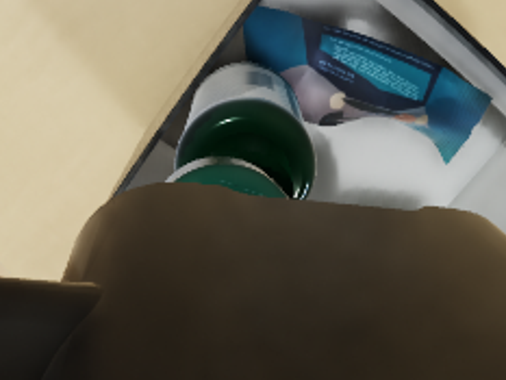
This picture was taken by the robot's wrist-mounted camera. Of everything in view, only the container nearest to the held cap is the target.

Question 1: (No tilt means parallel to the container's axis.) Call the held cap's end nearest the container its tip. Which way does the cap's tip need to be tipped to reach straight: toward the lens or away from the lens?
Toward the lens, by 12°.
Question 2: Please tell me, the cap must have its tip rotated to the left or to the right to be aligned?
To the right.
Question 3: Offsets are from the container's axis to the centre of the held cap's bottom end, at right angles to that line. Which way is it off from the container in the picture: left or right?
Left
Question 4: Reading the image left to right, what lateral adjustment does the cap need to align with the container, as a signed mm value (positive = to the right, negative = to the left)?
+8 mm
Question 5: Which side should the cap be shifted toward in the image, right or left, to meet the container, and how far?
Right, 8 mm
